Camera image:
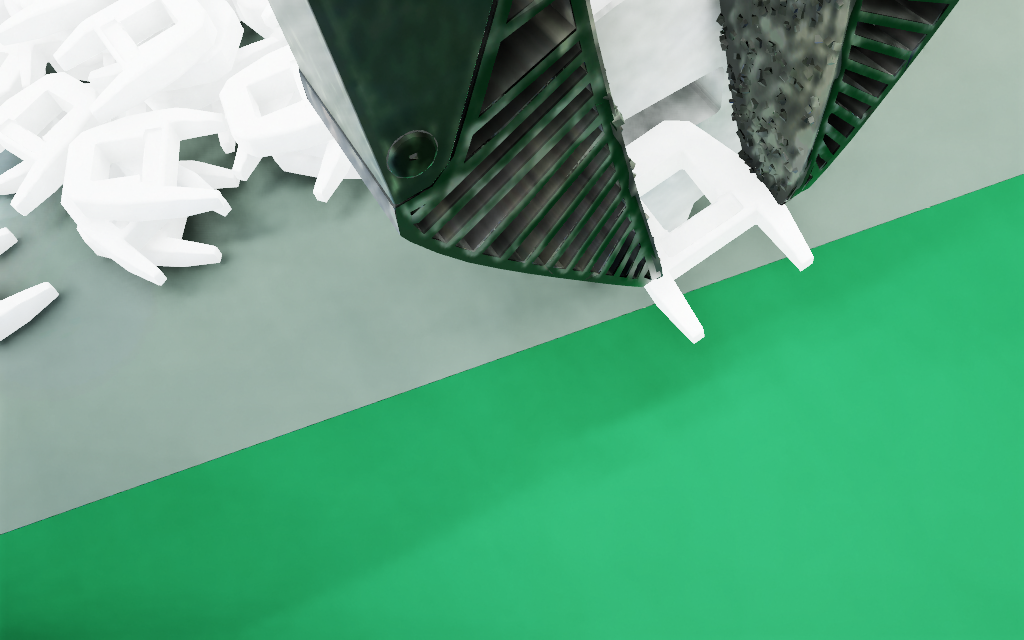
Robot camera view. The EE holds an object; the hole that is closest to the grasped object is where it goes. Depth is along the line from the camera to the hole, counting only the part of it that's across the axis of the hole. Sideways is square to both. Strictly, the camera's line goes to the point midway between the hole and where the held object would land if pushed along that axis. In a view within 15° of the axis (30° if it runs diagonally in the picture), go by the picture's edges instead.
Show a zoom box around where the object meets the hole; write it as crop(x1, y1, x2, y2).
crop(420, 0, 810, 390)
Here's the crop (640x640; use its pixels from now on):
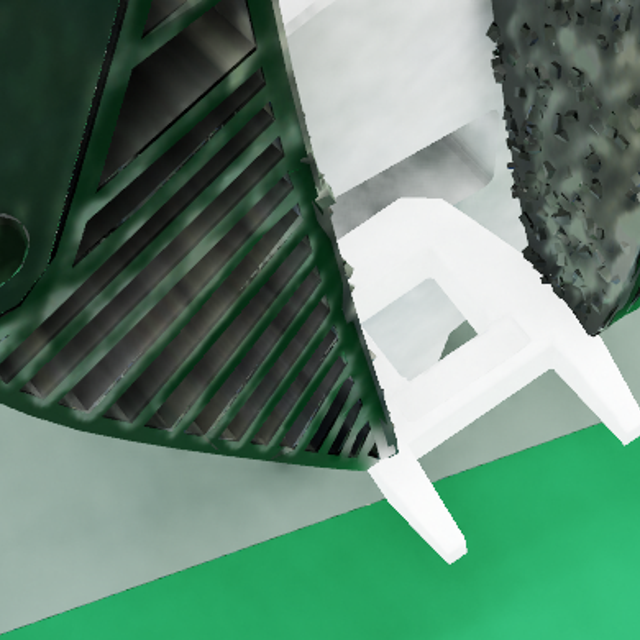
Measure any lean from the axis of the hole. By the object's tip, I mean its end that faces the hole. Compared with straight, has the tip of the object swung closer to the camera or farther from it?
closer
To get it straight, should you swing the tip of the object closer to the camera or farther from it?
farther
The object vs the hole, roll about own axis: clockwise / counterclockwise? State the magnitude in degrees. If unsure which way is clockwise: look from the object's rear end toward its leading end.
10 deg counterclockwise
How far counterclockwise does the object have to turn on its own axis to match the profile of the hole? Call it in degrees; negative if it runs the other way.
-10
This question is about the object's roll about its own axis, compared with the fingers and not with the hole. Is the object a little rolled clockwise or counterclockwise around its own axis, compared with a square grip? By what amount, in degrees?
9 deg counterclockwise
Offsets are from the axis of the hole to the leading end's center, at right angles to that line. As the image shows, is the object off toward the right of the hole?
No
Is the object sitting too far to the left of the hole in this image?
Yes
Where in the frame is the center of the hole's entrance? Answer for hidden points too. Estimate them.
[381, 209]
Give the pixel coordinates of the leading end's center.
[353, 244]
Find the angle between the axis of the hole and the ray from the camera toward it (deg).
59
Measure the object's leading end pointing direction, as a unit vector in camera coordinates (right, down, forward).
[-0.52, -0.78, 0.35]
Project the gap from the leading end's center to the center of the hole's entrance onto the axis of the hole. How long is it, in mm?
2.0 mm
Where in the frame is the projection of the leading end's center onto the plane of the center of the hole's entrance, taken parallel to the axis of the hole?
[341, 231]
